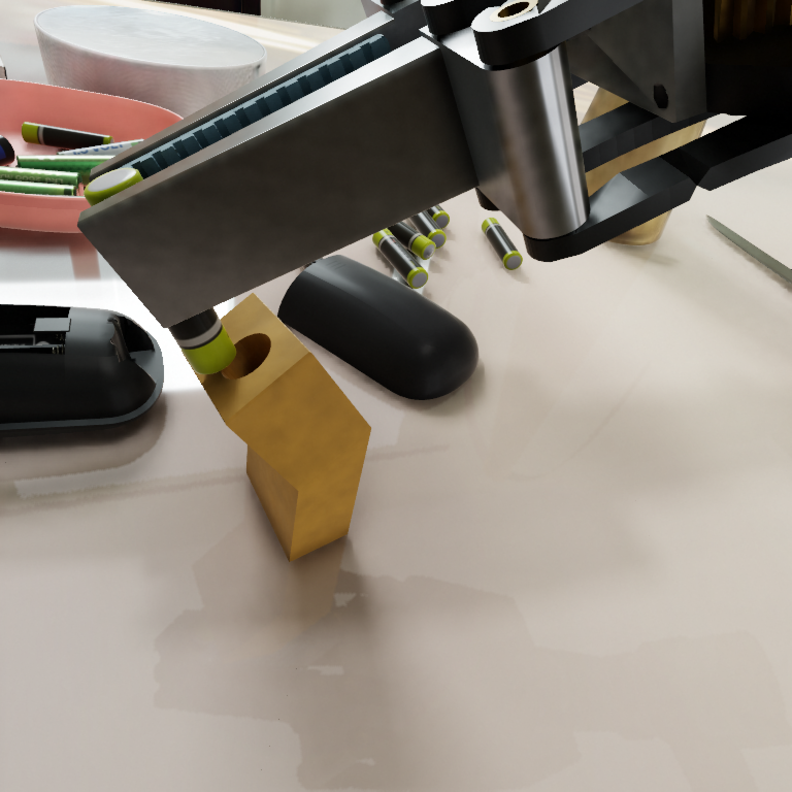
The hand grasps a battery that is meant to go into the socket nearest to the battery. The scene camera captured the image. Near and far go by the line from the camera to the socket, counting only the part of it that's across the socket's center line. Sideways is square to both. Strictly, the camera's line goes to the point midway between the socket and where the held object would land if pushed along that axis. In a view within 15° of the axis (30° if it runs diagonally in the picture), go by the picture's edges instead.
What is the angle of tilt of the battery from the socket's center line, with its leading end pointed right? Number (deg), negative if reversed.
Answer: -11.9
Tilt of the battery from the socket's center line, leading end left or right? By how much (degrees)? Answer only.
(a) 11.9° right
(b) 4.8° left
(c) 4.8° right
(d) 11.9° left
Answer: d
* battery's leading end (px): [217, 363]
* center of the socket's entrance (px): [245, 355]
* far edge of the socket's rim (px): [234, 344]
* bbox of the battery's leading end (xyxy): [196, 348, 238, 379]
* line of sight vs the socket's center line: 57.3°
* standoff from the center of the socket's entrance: 1 mm
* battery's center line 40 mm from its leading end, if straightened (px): [80, 224]
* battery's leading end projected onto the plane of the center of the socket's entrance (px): [220, 366]
